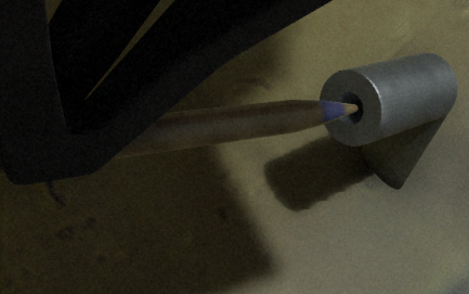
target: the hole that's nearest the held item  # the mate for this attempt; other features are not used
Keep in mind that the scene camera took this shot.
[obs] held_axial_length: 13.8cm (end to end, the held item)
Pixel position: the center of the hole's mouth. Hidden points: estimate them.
(349, 108)
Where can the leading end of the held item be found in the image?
(355, 108)
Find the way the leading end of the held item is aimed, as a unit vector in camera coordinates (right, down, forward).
[0.74, -0.13, 0.66]
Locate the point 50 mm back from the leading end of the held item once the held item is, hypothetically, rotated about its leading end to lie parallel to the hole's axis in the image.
(192, 154)
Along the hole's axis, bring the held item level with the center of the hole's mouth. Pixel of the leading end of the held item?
(366, 105)
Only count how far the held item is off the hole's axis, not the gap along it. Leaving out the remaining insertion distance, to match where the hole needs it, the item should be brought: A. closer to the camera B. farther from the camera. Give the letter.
B
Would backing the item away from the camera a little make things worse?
No
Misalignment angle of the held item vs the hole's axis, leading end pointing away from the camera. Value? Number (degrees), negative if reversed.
-8
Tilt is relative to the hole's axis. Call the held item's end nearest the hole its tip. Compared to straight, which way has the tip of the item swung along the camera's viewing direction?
Toward the camera
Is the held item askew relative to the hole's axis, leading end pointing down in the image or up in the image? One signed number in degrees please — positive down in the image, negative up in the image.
6
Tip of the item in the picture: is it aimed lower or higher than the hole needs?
lower
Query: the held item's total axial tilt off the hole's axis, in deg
10°
